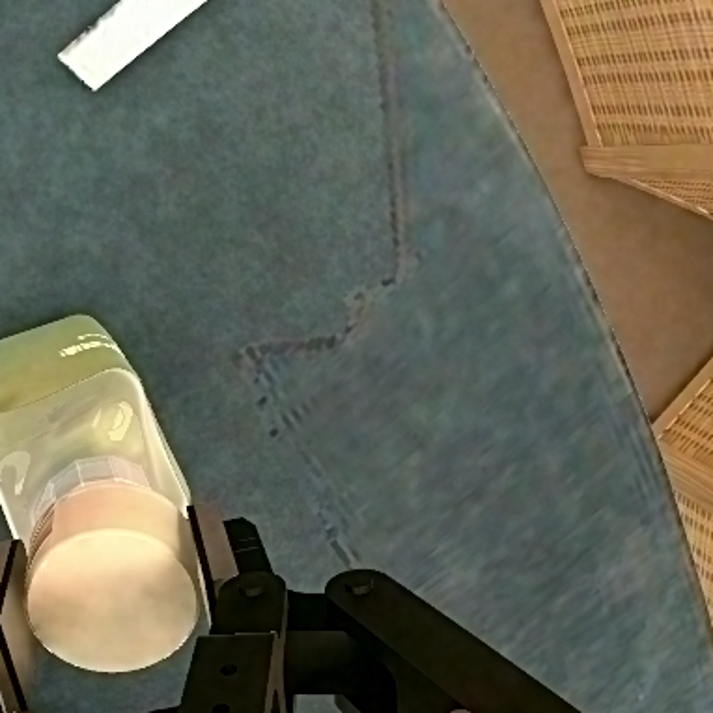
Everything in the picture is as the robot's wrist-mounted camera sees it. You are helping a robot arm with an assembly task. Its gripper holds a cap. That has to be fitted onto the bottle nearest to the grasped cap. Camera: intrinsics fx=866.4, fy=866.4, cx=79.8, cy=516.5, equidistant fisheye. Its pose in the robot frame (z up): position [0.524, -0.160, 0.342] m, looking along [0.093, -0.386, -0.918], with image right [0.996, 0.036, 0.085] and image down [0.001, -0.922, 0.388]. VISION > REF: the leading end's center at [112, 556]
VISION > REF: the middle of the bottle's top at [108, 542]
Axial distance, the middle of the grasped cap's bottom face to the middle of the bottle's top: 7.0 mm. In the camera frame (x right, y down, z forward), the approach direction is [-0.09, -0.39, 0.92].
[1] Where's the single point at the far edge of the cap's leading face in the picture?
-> [131, 622]

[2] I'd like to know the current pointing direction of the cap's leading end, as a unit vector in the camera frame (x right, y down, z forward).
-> [0.04, -0.49, 0.87]

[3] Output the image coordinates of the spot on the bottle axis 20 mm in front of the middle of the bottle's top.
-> [118, 581]

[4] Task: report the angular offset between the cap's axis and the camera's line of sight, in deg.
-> 32°

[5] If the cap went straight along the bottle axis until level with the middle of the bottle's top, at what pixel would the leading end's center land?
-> [109, 543]

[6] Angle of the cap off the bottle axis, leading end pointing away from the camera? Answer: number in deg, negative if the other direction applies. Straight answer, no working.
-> -5

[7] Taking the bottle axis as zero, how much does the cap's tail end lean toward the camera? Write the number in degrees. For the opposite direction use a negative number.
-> -5

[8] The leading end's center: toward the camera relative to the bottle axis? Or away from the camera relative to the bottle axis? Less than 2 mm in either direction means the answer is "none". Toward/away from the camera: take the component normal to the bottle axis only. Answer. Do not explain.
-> none

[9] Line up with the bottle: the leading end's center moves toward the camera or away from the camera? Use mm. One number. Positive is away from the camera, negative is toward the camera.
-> -0.3

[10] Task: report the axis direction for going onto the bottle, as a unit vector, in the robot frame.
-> [0.00, 0.00, -1.00]

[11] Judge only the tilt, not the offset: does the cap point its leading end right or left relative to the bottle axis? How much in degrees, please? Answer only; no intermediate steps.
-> right, 9°

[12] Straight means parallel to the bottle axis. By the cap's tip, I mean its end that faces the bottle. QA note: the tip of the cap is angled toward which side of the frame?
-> Right

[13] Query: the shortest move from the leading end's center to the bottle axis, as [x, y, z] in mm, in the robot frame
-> [-0.2, 0.2, 0.0]
